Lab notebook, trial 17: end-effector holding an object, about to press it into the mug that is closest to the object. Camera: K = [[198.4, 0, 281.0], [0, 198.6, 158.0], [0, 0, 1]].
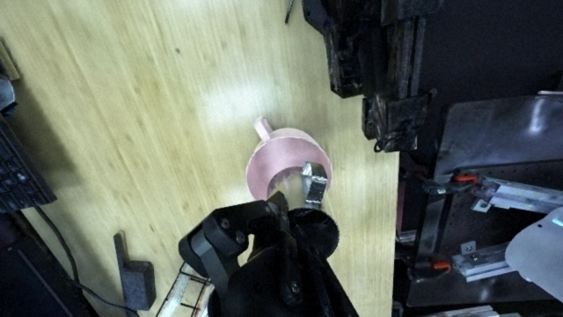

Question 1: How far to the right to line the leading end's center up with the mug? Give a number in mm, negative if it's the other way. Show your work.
Leading end at (295, 192), mug at (289, 178)
Gap along the axis ≈ 29.2 mm
Pushed straight in, it lands at (294, 182)
Its miss has a component of 4.8 px to the right
Scale that way ≈ 0.69 px/mm
Offset = 4.8 / 0.69 = 7.0 mm
Answer: -7.0
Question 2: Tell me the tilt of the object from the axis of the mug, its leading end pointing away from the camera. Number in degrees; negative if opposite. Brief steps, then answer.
Leading end at (295, 192)
50 mm back along its center line: (299, 215)
If it were straight, that would be at (299, 216)
The difference has a component of 0.3 px nearer to the camera
At about 0.77 px/mm, that's 0.3 / 0.77 = 0.4 mm
Its rear end leans asin(0.4 / 50) = 0° that way
Answer: 0
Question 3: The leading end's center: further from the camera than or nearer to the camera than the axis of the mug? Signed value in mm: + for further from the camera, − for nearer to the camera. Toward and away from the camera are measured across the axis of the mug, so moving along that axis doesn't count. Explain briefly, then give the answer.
Leading end at (295, 192), mug at (289, 178)
Gap along the axis ≈ 29.2 mm
Pushed straight in, it lands at (294, 182)
Its miss has a component of 4.2 px further from the camera
Scale that way ≈ 0.62 px/mm
Offset = 4.2 / 0.62 = 6.8 mm
Answer: 6.8
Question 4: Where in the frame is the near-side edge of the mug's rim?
(283, 137)
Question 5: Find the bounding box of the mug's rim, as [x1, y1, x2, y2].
[246, 137, 330, 213]
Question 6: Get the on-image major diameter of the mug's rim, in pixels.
84 px
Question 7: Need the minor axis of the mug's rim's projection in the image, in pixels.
76 px
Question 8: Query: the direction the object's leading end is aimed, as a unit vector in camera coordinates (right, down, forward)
[-0.01, -0.34, 0.94]
